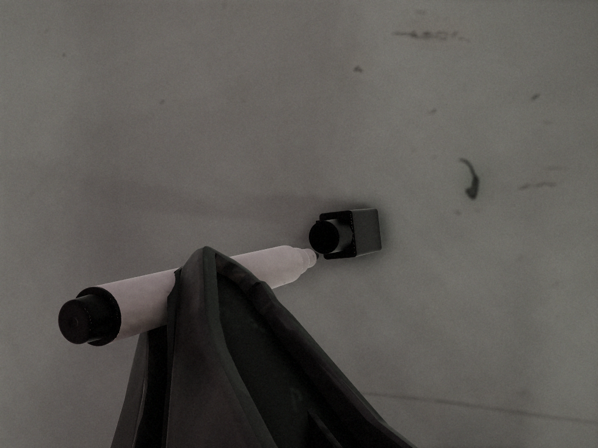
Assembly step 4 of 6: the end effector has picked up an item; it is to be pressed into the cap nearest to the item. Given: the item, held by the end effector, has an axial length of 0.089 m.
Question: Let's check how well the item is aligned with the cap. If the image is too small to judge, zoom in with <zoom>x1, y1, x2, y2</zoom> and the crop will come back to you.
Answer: <zoom>260, 190, 360, 290</zoom>
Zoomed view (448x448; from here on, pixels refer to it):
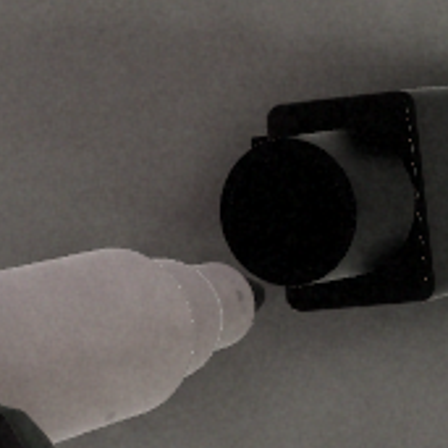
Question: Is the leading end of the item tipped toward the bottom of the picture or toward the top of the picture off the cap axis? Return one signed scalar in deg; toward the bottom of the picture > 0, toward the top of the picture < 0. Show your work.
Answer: Leading end at (253, 294)
20 mm back along its center line: (103, 335)
If it were straight, that would be at (101, 328)
The difference has a component of 7.9 px toward the bottom of the picture
At about 18.78 px/mm, that's 7.9 / 18.78 = 0.4 mm
Its rear end leans asin(0.4 / 20) = 1° that way, so its leading end points toward the top of the picture
=> -1
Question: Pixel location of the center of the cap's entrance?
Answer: (286, 212)
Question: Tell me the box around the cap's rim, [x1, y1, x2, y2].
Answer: [231, 153, 342, 272]
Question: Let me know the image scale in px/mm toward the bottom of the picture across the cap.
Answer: 16.2
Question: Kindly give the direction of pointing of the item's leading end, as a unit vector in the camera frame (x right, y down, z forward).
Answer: [0.42, -0.07, 0.90]
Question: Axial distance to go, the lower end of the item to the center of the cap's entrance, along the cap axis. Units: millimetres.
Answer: 7.6 mm
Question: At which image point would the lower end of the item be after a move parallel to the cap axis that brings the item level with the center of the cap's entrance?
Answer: (303, 283)
